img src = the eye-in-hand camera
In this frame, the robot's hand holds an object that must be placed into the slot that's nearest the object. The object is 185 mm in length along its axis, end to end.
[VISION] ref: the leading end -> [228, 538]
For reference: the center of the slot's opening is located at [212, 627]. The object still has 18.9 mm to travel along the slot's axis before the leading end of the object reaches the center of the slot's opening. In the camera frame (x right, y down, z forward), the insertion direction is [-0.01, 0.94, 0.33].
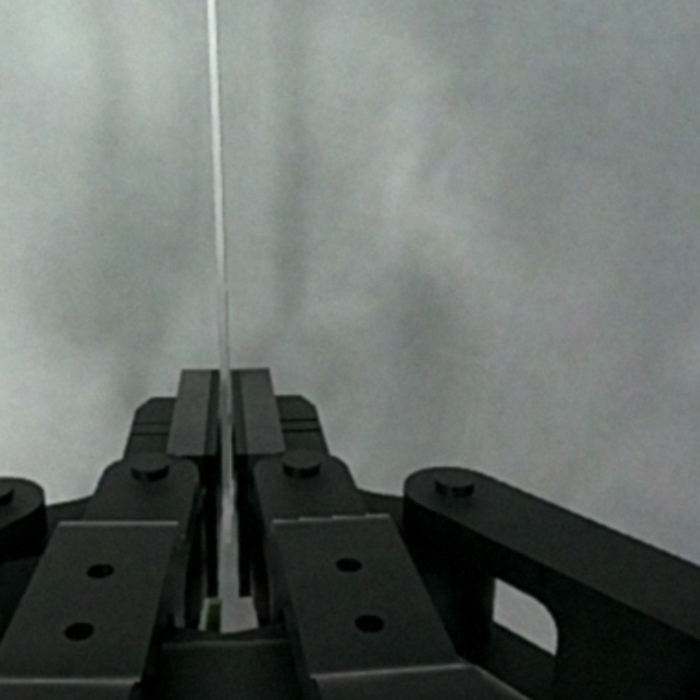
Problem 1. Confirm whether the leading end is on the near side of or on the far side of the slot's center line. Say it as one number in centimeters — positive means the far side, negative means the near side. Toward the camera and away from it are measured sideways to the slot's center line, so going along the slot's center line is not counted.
0.0

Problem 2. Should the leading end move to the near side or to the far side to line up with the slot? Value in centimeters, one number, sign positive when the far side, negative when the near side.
0.0

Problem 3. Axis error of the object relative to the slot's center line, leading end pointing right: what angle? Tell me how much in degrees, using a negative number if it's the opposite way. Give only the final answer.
+1.2

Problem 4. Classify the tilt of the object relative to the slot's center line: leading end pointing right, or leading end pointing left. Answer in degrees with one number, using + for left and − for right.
-1.2

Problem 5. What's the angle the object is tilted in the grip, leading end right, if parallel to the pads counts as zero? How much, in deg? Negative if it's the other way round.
+0.5
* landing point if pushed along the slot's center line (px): [228, 625]
